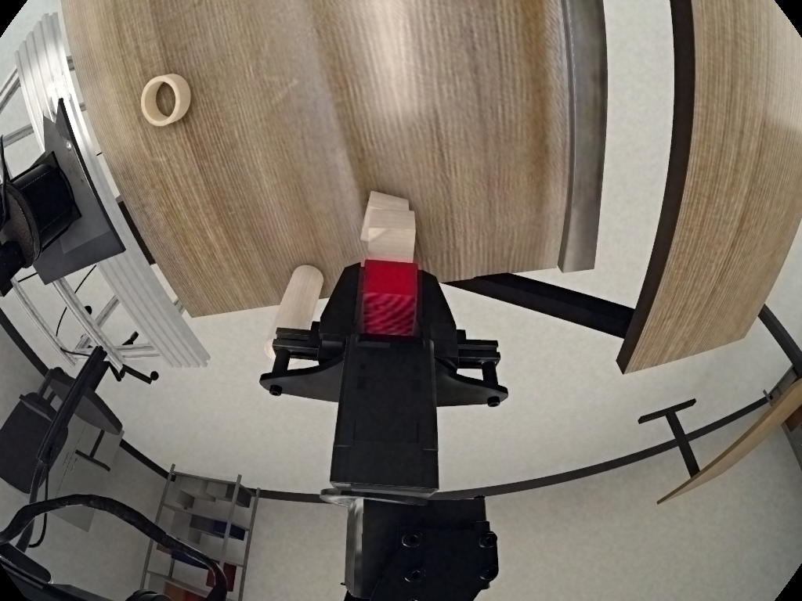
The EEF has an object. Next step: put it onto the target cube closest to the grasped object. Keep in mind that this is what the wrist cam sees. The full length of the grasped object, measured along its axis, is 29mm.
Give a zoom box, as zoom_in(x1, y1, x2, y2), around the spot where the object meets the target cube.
zoom_in(320, 180, 460, 320)
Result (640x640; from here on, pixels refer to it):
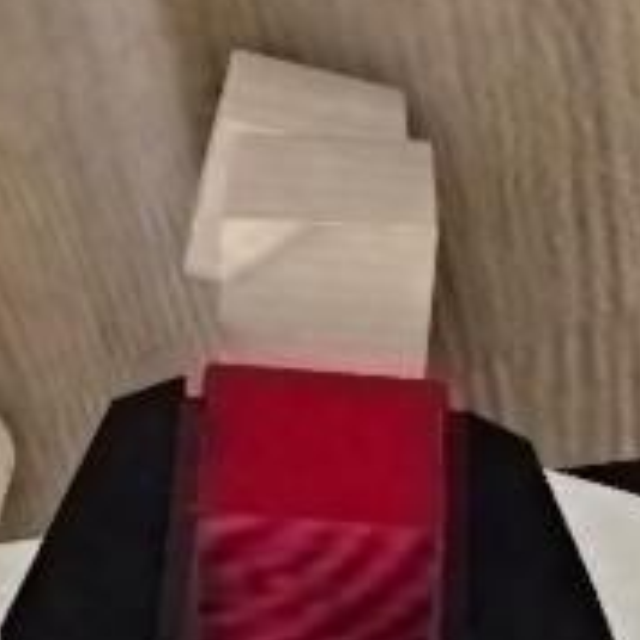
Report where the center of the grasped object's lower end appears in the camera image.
[317, 473]
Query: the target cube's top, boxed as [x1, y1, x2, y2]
[217, 218, 440, 406]
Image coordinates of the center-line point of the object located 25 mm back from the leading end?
[312, 602]
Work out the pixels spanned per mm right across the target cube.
7.2
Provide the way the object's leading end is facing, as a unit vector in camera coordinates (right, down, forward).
[-0.01, -0.60, 0.80]
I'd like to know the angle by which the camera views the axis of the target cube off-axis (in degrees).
31°
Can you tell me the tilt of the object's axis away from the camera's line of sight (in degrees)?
34°
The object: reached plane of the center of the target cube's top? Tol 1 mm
no
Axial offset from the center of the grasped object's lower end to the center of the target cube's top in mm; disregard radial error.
36.8 mm
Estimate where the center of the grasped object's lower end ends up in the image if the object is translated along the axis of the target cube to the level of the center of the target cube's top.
[324, 315]
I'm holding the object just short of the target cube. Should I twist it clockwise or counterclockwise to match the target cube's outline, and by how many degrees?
Counterclockwise, 2 degrees.
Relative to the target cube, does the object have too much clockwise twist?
Yes.
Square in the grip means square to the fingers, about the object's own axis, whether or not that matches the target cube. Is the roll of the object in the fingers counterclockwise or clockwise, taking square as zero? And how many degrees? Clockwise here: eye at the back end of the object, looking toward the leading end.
clockwise, 1°
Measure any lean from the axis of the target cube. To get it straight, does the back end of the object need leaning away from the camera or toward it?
Away from the camera
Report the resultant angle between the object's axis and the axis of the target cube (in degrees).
4°
